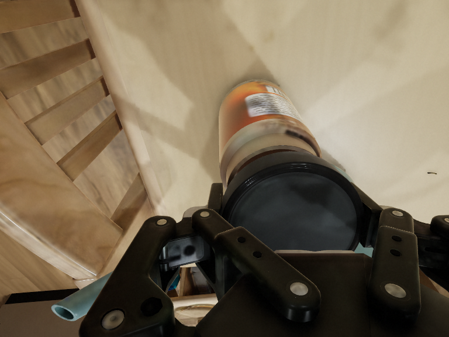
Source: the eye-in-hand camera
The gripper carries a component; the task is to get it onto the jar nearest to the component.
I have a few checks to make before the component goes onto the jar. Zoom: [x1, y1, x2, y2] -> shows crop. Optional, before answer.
[190, 60, 410, 280]
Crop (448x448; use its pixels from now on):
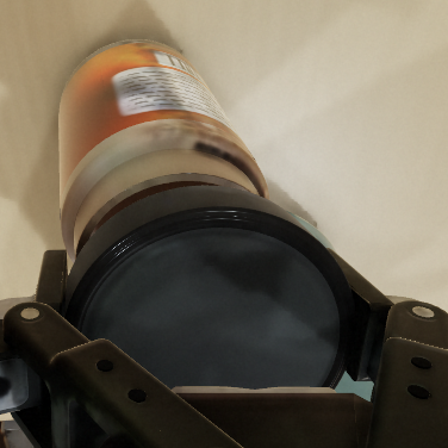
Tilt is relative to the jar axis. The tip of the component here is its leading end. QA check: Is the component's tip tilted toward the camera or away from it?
The tip is tilted 14.5° away from the camera.
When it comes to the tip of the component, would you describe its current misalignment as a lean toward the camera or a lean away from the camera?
Away
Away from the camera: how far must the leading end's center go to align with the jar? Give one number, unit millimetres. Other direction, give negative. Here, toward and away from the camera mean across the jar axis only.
4
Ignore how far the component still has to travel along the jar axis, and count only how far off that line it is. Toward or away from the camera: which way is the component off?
Toward the camera
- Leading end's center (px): [193, 311]
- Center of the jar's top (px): [175, 260]
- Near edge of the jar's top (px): [150, 177]
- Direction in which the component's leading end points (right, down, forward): [0.01, -0.35, 0.94]
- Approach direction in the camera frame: [-0.02, -0.57, 0.82]
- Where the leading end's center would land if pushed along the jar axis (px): [175, 249]
